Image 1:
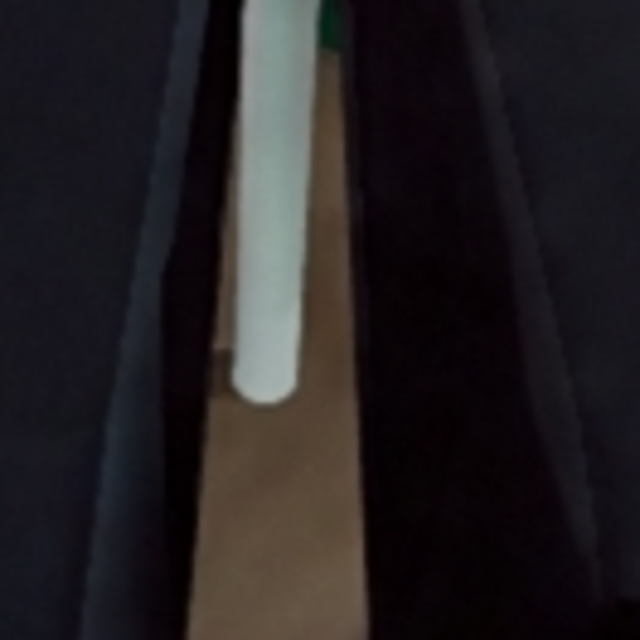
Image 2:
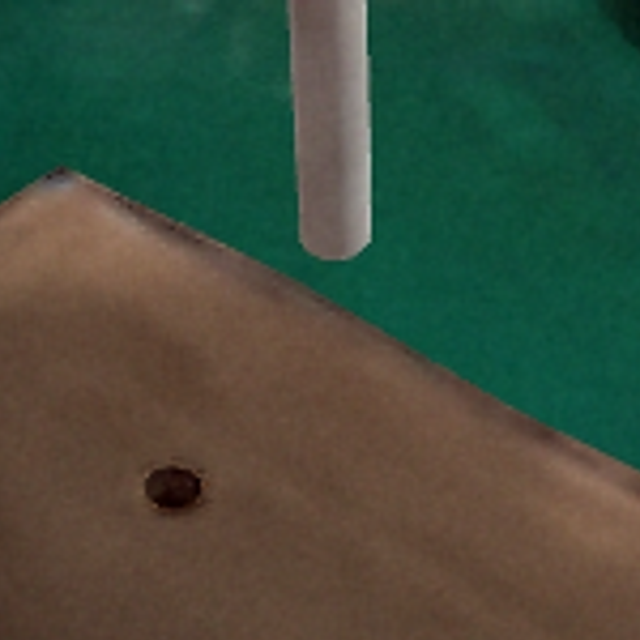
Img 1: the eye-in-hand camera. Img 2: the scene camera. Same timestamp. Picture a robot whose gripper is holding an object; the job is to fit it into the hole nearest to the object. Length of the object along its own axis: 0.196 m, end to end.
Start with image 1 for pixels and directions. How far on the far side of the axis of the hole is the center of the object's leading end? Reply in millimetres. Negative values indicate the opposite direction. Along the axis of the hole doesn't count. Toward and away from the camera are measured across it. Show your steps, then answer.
Image 1: bottom at (264, 381), hole at (225, 370)
Image 2: bottom at (336, 245), hole at (172, 487)
Let g be the gap along the axis, d the offset away from image 1's camera, and s the offset to the right in image 1
s ≈ 3.2 mm
In image 1 it looks -0.9 mm out along the axis: 0.37 g + 0.93 d - 0.02 s = -0.9
In image 2 it looks 17.0 mm out along the axis: 0.7 g + 0.09 d + 0.71 s = 17.0
Solving: g = 22.3 mm, d = -9.8 mm
Final answer: -9.8

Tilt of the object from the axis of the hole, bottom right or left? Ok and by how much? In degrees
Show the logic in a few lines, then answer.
Bottom at (264, 381)
30 mm back along its center line: (273, 178)
If it were straight, that would be at (272, 227)
The difference has a component of 0.5 px right
At about 14.84 px/mm, that's 0.5 / 14.84 = 0.0 mm
Its top leans asin(0.0 / 30) = 0° that way
Final answer: 0 deg

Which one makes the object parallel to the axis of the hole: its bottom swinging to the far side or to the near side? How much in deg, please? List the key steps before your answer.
If it were straight, the object would be seen about 22° from end-on
It's seen about 29° from end-on
Its top leans 29 - 22 = 7° to the far side, so its bottom points to the near side
Final answer: Far side, 7 deg

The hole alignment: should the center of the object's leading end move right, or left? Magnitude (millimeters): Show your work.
Bottom at (264, 381), hole at (225, 370)
Gap along the axis ≈ 22.3 mm
Pushed straight in, it lands at (260, 470)
Its miss has a component of 37.8 px right
Scale that way ≈ 11.72 px/mm
Offset = 37.8 / 11.72 = 3.2 mm
Final answer: Left, 3.2 mm
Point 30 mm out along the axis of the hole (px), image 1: (226, 234)
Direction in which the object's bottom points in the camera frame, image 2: [0.16, 0.67, 0.72]
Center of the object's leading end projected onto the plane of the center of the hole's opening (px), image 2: (305, 476)

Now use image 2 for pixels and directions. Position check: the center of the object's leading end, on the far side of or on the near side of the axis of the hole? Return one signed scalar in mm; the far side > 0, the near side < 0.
2.4

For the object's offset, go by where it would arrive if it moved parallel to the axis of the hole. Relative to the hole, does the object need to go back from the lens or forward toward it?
Forward toward the lens, 2.4 mm.
